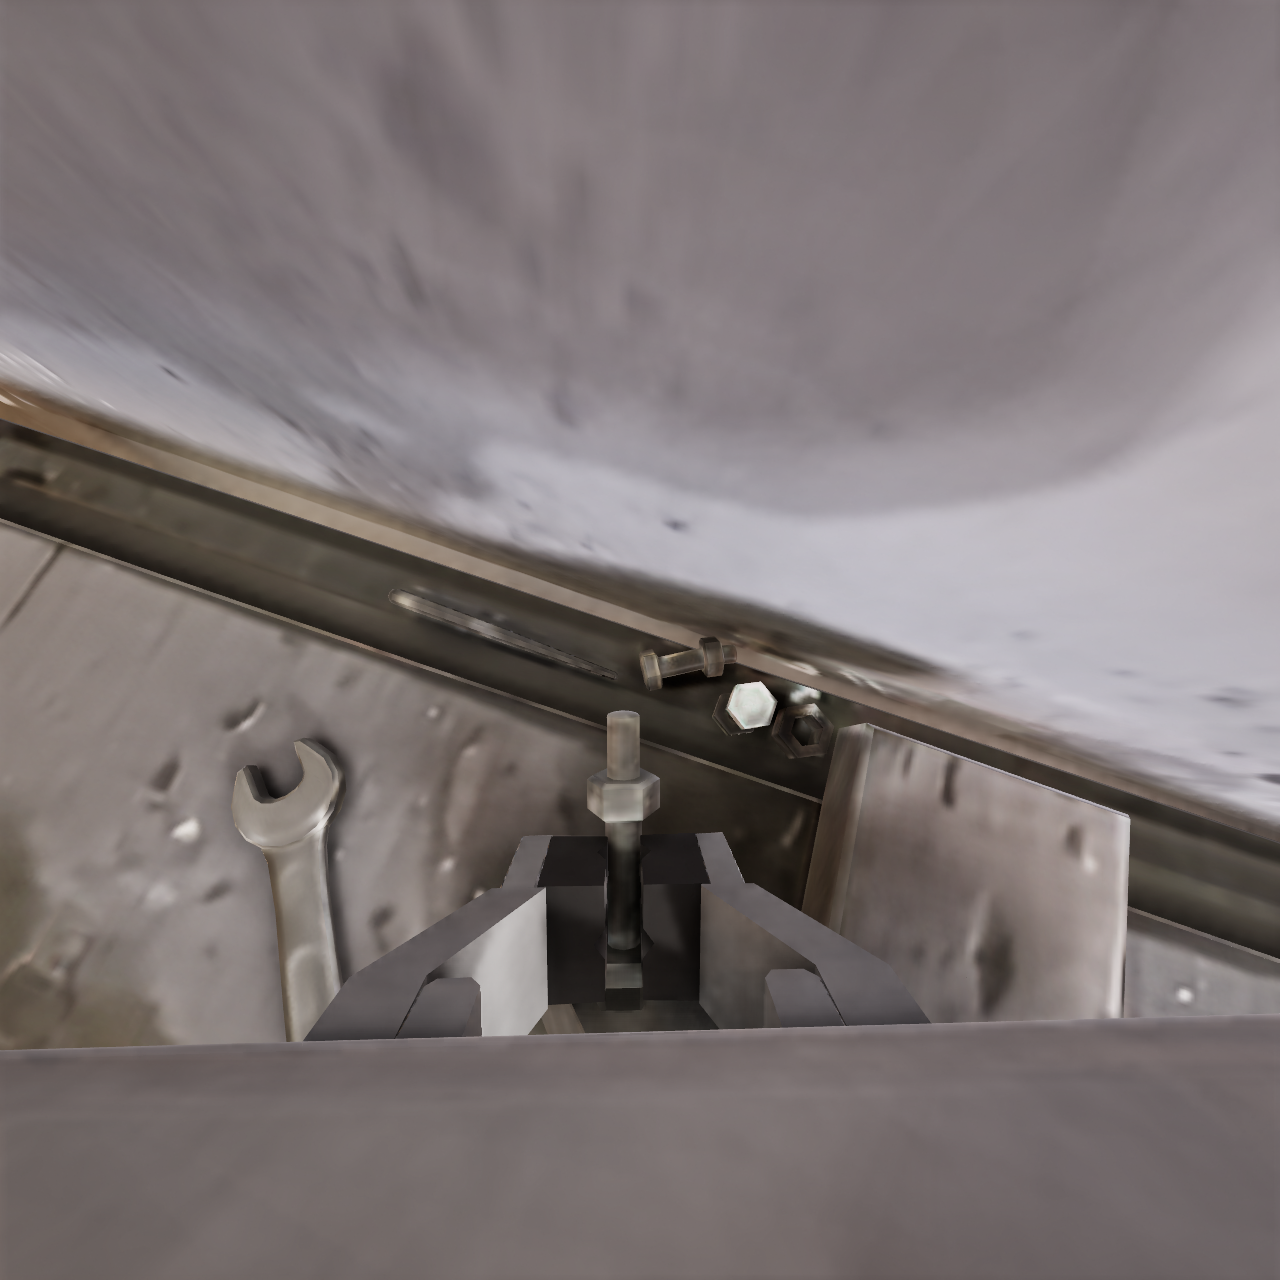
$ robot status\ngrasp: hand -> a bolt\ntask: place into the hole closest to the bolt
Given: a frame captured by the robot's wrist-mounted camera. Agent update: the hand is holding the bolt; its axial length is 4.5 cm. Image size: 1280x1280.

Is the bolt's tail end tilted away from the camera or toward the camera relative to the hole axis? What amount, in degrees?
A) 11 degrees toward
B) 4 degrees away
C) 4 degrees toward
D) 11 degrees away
D

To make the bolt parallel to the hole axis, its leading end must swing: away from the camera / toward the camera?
Away

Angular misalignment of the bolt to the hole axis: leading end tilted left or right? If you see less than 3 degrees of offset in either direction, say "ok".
ok

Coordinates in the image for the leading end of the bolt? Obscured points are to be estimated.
(623, 967)

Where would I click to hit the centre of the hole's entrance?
(622, 978)

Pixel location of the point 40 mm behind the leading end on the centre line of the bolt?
(623, 739)

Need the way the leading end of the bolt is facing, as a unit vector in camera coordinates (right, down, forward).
[0.00, 1.00, 0.03]

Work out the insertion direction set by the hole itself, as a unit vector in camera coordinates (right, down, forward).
[-0.01, 0.98, 0.22]

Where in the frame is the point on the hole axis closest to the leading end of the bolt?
(621, 966)

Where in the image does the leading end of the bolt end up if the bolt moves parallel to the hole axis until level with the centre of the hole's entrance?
(623, 979)
